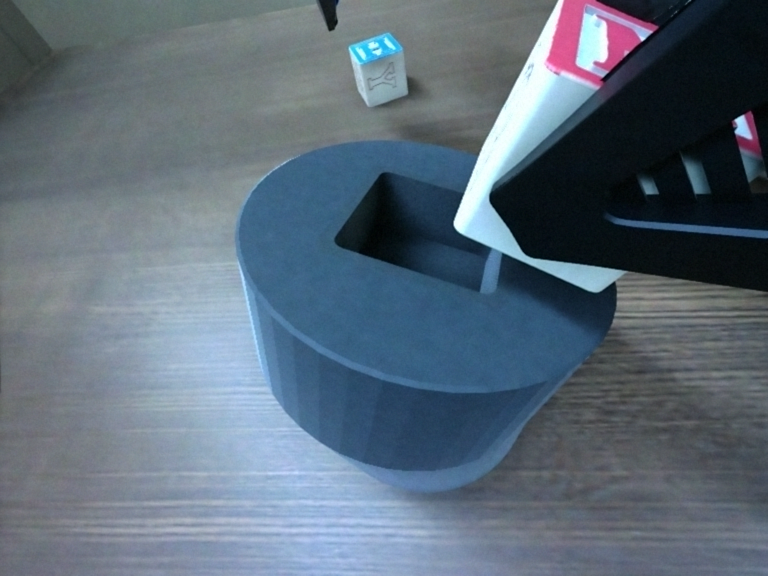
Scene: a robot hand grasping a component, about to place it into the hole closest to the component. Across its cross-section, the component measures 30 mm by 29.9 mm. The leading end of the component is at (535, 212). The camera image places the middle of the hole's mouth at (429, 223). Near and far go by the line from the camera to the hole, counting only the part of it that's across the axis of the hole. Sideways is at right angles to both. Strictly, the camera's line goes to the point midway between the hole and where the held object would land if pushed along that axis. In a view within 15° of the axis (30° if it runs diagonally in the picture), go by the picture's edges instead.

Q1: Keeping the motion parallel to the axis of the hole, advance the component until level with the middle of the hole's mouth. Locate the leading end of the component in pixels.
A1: (515, 252)

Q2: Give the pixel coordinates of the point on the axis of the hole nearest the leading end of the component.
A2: (440, 182)

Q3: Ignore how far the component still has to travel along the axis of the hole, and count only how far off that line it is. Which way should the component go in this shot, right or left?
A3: It should go left.

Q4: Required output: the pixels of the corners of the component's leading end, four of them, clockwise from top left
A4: (483, 144), (604, 196), (600, 297), (450, 230)

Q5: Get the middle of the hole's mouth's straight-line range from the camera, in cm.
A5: 8.9 cm

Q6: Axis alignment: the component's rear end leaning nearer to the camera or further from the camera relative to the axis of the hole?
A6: nearer

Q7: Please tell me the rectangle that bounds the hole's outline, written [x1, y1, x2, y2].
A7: [329, 170, 509, 297]

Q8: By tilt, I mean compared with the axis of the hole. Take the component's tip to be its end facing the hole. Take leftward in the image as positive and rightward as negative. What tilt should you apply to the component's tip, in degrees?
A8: -8.8°

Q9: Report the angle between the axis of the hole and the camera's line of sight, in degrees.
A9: 55.5

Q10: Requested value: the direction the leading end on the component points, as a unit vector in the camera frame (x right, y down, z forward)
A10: [-0.21, 0.52, 0.83]
